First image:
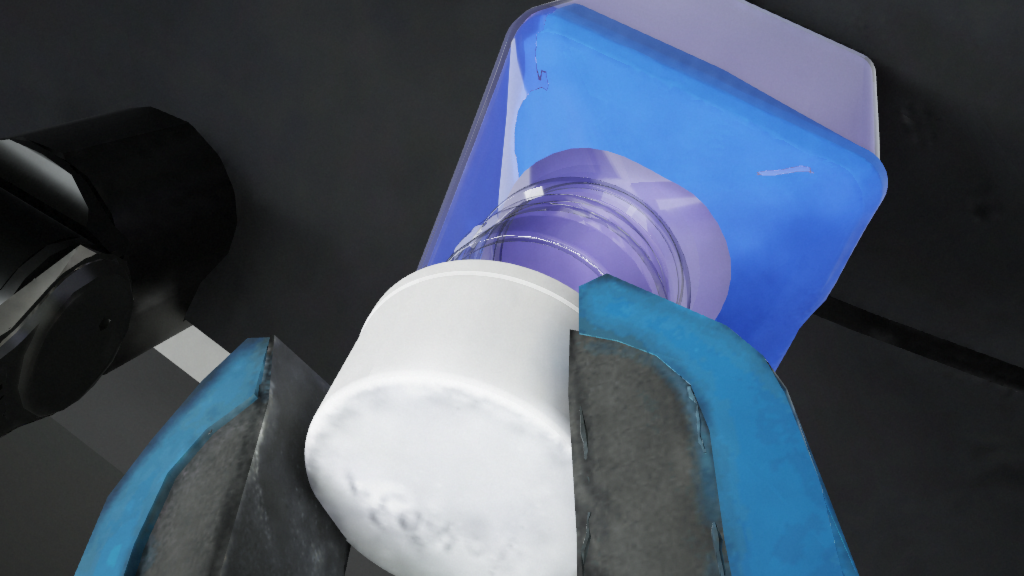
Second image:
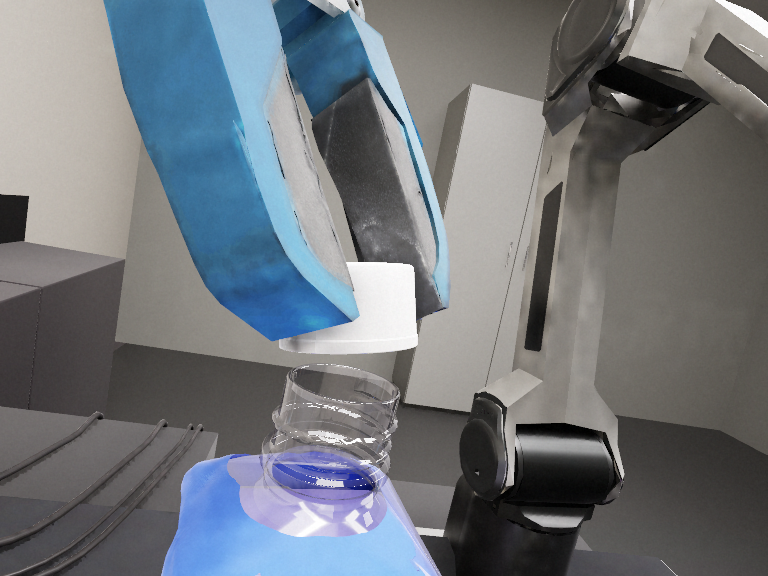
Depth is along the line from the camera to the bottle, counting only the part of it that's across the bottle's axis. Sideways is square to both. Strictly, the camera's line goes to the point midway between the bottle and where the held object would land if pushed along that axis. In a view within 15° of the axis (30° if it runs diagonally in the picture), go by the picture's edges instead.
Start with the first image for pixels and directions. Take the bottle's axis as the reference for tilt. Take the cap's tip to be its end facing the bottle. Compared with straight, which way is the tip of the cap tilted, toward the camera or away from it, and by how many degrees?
Toward the camera, 8°

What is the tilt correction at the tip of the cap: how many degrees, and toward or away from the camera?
8° away from the camera

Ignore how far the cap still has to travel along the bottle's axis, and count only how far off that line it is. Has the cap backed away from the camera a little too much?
Yes

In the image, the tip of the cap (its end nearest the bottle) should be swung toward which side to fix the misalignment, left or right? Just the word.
right

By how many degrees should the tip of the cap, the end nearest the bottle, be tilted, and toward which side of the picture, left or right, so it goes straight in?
11° to the right

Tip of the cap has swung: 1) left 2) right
1
